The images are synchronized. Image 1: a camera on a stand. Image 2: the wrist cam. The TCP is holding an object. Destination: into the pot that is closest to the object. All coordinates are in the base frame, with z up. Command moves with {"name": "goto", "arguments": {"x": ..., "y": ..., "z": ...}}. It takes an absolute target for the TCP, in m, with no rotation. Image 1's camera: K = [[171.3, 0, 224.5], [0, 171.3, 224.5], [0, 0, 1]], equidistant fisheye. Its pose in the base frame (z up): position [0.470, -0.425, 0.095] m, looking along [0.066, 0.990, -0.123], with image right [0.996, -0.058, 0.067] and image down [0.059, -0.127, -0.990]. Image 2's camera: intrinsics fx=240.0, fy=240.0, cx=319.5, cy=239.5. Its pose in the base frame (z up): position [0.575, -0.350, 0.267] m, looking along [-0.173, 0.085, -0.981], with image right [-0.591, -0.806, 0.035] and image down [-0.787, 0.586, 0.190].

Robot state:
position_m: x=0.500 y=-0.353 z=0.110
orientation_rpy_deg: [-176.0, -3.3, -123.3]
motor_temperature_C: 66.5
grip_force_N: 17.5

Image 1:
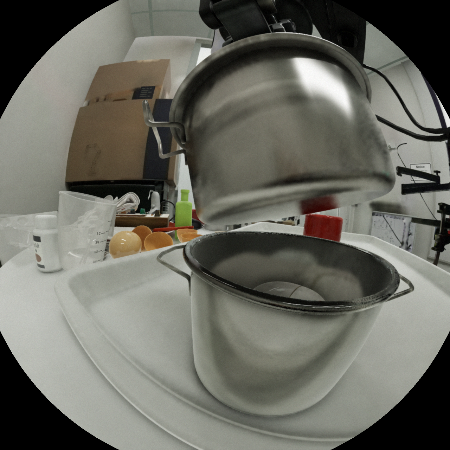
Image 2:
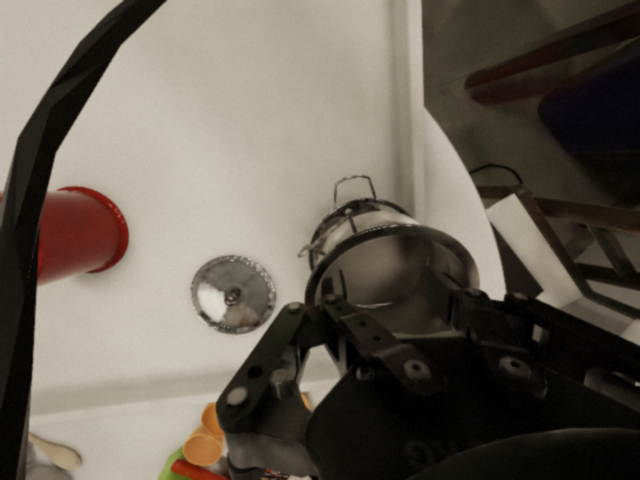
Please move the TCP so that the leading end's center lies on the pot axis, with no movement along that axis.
{"name": "goto", "arguments": {"x": 0.501, "y": -0.351, "z": 0.110}}
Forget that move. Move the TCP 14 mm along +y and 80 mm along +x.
{"name": "goto", "arguments": {"x": 0.580, "y": -0.339, "z": 0.110}}
